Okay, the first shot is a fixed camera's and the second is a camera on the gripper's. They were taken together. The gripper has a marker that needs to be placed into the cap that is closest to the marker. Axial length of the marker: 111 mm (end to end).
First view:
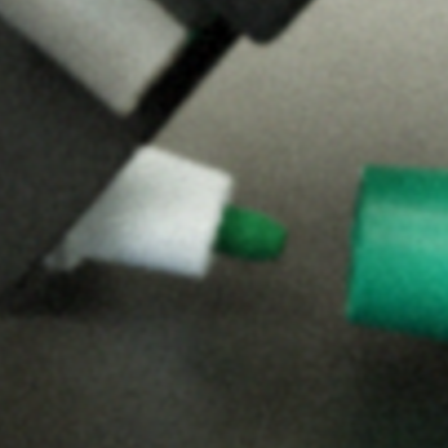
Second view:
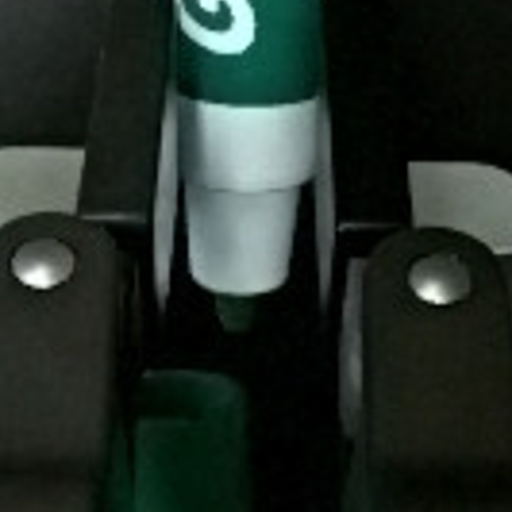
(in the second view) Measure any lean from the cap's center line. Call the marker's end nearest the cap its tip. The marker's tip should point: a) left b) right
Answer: b
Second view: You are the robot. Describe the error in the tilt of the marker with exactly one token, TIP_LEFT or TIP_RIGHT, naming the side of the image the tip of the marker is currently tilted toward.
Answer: TIP_LEFT
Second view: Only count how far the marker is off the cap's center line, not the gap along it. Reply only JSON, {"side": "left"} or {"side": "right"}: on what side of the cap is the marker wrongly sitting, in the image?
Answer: {"side": "right"}
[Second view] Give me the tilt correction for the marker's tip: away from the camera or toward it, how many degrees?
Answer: Toward the camera, 8°
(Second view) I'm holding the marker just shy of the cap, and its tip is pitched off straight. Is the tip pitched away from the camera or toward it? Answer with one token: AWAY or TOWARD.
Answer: AWAY
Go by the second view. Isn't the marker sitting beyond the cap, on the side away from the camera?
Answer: Yes
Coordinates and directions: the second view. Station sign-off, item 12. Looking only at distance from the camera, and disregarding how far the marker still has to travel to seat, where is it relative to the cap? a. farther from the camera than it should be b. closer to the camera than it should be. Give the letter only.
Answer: a
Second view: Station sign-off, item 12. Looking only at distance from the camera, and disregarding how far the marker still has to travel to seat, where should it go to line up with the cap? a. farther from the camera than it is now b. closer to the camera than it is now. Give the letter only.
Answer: b
